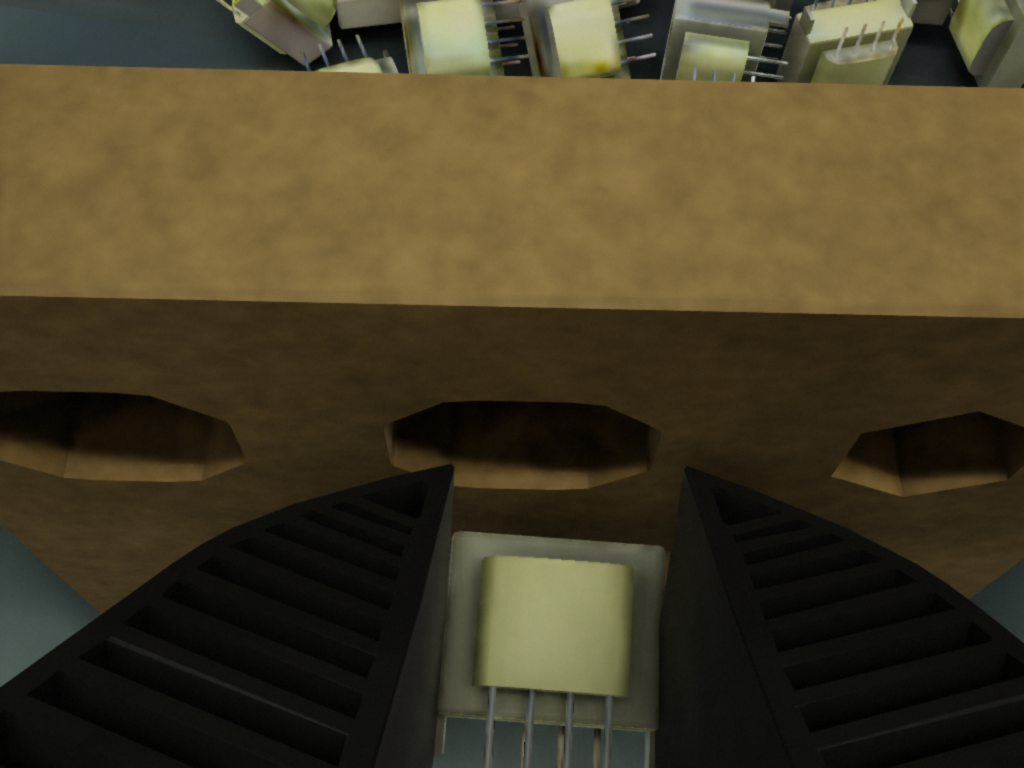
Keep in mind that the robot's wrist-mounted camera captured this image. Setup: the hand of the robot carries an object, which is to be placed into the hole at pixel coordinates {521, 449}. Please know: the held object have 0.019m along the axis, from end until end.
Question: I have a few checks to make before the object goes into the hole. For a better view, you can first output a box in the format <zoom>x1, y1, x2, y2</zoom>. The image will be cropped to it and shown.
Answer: <zoom>150, 148, 770, 768</zoom>
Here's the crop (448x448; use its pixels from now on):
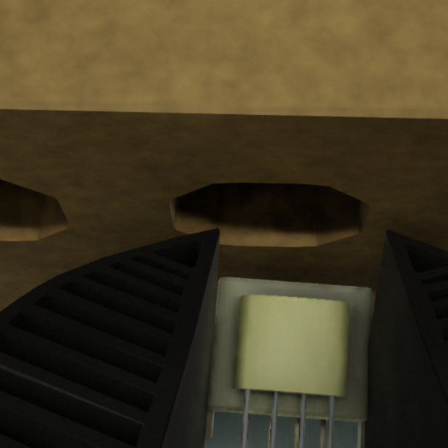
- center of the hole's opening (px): (268, 217)
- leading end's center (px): (294, 286)
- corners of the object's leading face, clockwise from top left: (218, 275), (373, 286), (365, 296), (220, 285)
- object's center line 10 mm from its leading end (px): (289, 373)
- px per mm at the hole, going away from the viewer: 3.8
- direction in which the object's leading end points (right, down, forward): [0.07, -0.95, 0.30]
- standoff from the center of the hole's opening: 3.5 mm
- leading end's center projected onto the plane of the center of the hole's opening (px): (294, 258)

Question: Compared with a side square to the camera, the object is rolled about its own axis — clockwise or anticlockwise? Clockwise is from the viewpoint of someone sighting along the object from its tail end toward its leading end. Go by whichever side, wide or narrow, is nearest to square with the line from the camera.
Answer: clockwise

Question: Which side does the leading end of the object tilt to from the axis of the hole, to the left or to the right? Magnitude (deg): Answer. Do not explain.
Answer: 3 degrees right

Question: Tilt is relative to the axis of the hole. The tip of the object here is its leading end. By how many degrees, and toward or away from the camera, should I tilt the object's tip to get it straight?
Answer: 9 degrees, away from the camera.

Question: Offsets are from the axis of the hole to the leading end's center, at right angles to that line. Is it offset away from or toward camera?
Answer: Away

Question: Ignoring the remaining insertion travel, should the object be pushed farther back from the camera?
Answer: No.
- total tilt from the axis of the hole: 10 degrees
